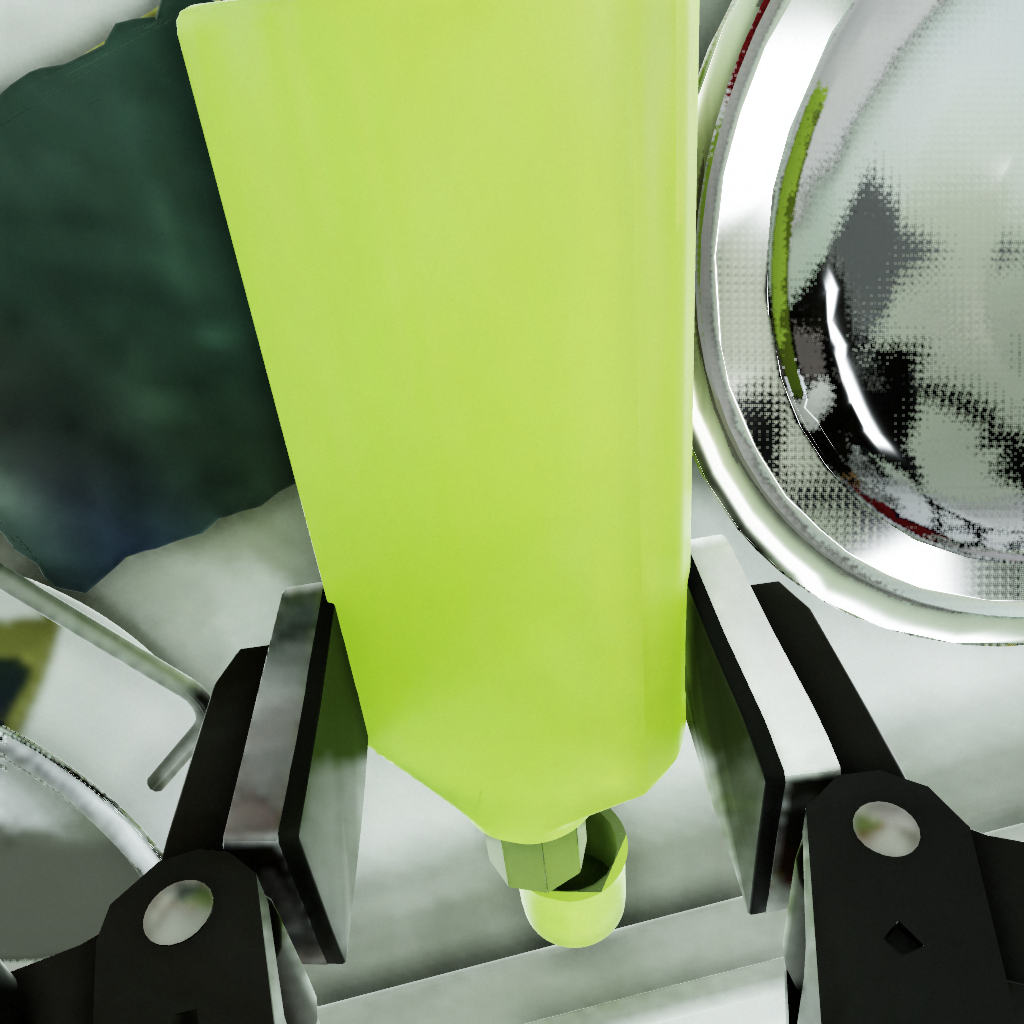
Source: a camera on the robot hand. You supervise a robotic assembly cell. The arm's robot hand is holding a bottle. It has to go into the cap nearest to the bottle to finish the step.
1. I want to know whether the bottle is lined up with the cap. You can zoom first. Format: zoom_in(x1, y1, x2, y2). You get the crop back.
zoom_in(170, 464, 730, 1024)
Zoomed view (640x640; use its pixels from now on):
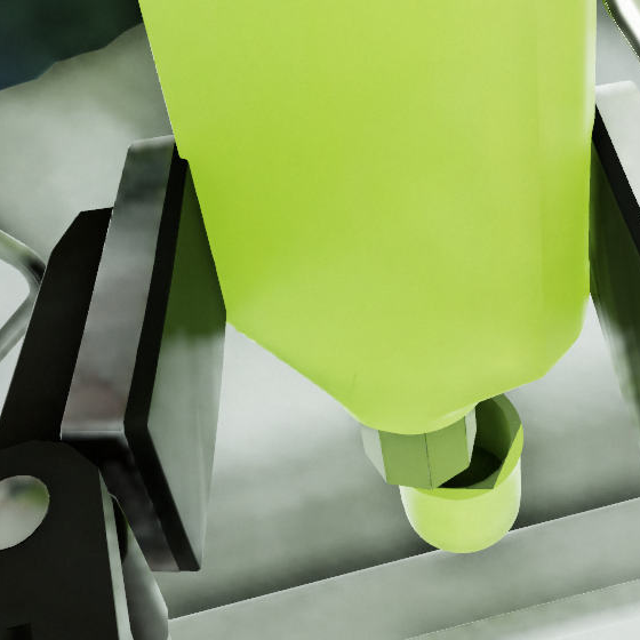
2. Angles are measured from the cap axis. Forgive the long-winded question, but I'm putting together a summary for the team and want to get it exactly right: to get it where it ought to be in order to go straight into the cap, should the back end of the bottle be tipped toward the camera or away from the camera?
Toward
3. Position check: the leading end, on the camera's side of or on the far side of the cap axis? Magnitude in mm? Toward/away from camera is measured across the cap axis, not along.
camera's side, 8.5 mm
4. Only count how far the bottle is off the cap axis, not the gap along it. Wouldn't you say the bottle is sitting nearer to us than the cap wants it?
Yes
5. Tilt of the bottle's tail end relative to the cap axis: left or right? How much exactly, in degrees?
right, 1°
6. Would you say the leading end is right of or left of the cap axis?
left
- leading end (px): x=420, y=440
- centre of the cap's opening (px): x=454, y=435
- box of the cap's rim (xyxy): [398, 386, 510, 488]
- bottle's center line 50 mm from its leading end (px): x=382, y=130
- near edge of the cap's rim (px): x=462, y=488
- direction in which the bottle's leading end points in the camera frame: [0.10, 0.84, 0.53]
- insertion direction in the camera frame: [0.10, 0.79, 0.60]
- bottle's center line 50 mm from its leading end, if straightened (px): x=377, y=156
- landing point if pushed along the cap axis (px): x=429, y=495
